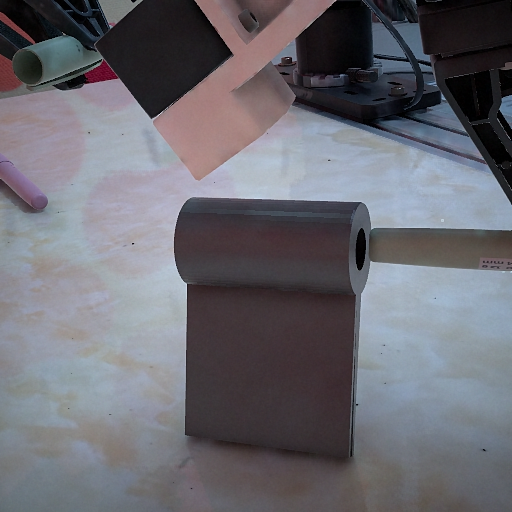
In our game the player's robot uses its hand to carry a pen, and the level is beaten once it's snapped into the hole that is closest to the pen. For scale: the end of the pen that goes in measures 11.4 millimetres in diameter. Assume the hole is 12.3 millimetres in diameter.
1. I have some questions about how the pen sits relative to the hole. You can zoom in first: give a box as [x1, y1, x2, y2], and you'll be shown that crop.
[302, 120, 512, 330]
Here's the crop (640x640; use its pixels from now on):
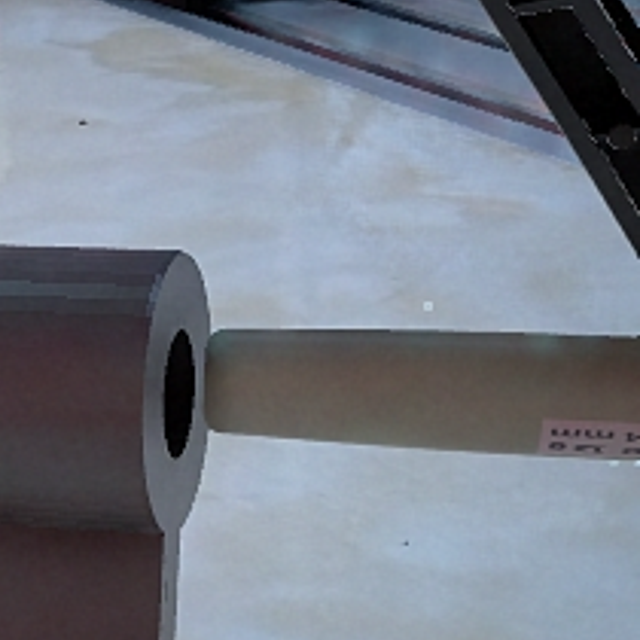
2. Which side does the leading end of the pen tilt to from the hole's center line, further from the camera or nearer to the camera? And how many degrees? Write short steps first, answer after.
If it were straight, the pen would be seen about 77° from end-on
It's seen about 89° from end-on
Its tail end leans 89 - 77 = 12° further from the camera, so its leading end points nearer to the camera
Answer: 12° nearer
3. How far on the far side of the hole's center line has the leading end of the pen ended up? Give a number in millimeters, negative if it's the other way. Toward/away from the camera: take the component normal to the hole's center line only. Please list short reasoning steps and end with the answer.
Leading end at (204, 380), hole at (179, 394)
Gap along the axis ≈ 2.7 mm
Pushed straight in, it lands at (176, 378)
Its miss has a component of 3.9 px nearer to the camera
Scale that way ≈ 2.58 px/mm
Offset = 3.9 / 2.58 = 1.5 mm
Answer: -1.5
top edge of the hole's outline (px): (182, 329)
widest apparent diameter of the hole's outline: 130 px
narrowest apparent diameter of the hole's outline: 32 px
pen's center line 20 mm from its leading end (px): (421, 389)
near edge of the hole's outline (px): (163, 393)
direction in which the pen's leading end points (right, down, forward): [-0.99, -0.05, 0.14]
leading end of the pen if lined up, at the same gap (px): (207, 395)
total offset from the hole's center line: 2.1 mm
